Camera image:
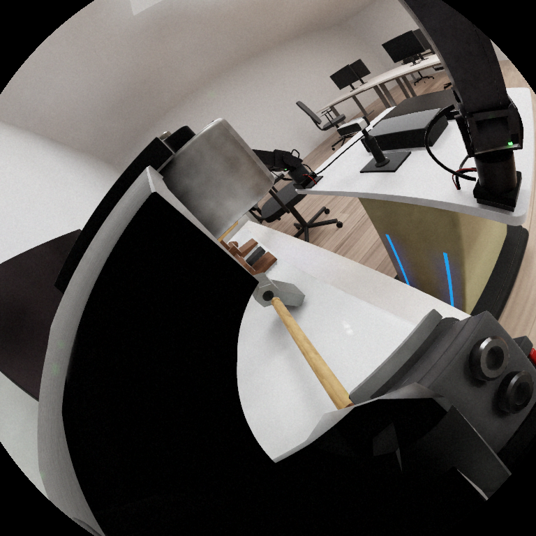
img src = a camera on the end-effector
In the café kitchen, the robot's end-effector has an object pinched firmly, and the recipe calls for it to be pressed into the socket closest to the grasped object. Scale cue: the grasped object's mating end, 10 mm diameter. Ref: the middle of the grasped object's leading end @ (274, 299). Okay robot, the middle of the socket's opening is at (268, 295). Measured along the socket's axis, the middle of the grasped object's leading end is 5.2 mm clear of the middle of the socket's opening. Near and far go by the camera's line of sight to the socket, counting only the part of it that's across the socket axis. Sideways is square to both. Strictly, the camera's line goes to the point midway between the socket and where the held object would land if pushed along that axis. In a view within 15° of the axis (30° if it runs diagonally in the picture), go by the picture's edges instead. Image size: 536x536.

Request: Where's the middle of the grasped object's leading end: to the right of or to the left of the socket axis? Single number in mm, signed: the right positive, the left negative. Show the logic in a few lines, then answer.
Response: Leading end at (274, 299), socket at (268, 295)
Gap along the axis ≈ 5.2 mm
Pushed straight in, it lands at (272, 297)
Its miss has a component of 2.9 px to the right
Scale that way ≈ 0.92 px/mm
Offset = 2.9 / 0.92 = 3.2 mm
Answer: +3.2
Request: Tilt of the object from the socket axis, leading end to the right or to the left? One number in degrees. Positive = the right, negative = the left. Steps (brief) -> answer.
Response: Leading end at (274, 299)
50 mm back along its center line: (289, 322)
If it were straight, that would be at (292, 325)
The difference has a component of 1.1 px to the left
At about 1.14 px/mm, that's 1.1 / 1.14 = 1.0 mm
Its tail end leans asin(1.0 / 50) = 1° that way, so its leading end points to the right
Answer: +1
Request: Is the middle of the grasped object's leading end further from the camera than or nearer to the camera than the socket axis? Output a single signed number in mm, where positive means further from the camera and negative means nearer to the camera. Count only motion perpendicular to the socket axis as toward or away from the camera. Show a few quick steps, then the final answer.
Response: Leading end at (274, 299), socket at (268, 295)
Gap along the axis ≈ 5.2 mm
Pushed straight in, it lands at (272, 297)
Its miss has a component of 3.9 px further from the camera
Scale that way ≈ 0.78 px/mm
Offset = 3.9 / 0.78 = 5.0 mm
Answer: +5.0
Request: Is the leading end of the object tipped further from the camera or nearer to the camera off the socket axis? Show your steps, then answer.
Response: If it were straight, the object would be seen about 34° from end-on
It's seen about 29° from end-on
Its tail end leans 34 - 29 = 5° nearer to the camera, so its leading end points further from the camera
Answer: Further
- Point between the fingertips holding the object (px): (368, 434)
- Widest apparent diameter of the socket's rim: 12 px
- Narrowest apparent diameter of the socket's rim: 10 px
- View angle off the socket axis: 32 deg
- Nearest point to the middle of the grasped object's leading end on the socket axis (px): (269, 298)
